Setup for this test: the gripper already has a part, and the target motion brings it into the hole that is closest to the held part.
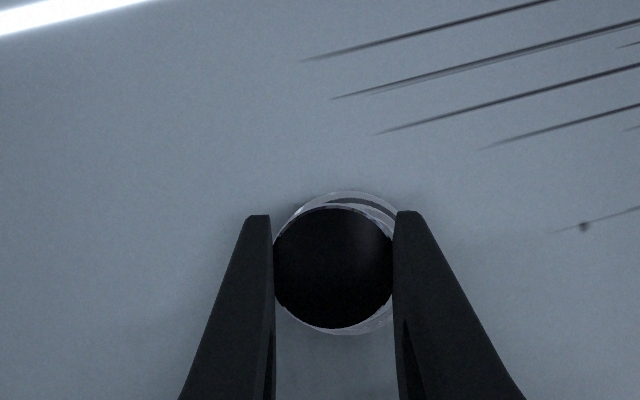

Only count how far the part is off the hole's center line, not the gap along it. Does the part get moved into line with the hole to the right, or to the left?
right
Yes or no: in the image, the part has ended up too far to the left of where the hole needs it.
Yes
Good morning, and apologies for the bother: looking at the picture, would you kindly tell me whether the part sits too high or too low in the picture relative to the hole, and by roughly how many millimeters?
Too high, by 8.2 mm
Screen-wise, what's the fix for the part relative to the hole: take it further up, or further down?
Take it further down on the screen.
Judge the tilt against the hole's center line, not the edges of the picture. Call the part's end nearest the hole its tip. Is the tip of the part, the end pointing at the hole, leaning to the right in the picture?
Yes
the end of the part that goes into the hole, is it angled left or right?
right
